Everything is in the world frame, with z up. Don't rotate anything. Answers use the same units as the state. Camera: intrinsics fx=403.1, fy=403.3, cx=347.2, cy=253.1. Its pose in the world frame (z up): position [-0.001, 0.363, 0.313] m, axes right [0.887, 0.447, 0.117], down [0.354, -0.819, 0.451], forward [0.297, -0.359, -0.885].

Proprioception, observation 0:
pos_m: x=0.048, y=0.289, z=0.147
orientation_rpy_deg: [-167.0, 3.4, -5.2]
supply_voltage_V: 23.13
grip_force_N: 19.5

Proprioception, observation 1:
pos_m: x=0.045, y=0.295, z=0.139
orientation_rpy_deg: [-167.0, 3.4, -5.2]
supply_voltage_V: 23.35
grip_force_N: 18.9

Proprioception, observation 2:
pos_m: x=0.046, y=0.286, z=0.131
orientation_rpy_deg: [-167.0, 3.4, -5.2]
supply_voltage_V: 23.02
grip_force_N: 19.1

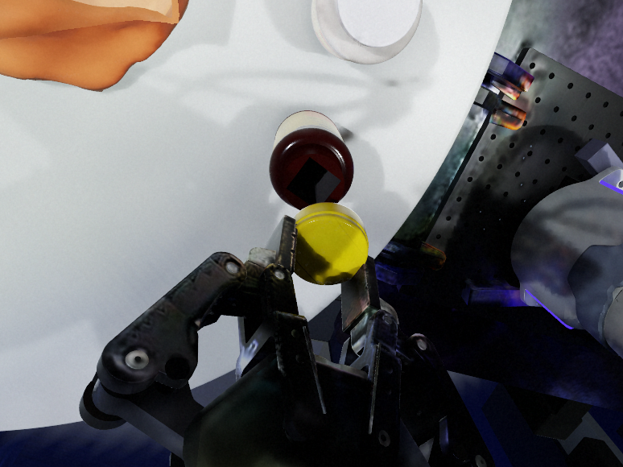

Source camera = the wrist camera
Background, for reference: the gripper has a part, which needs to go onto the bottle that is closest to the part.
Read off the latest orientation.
[-167.0, 3.4, -5.2]
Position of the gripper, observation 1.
x=0.045, y=0.295, z=0.139
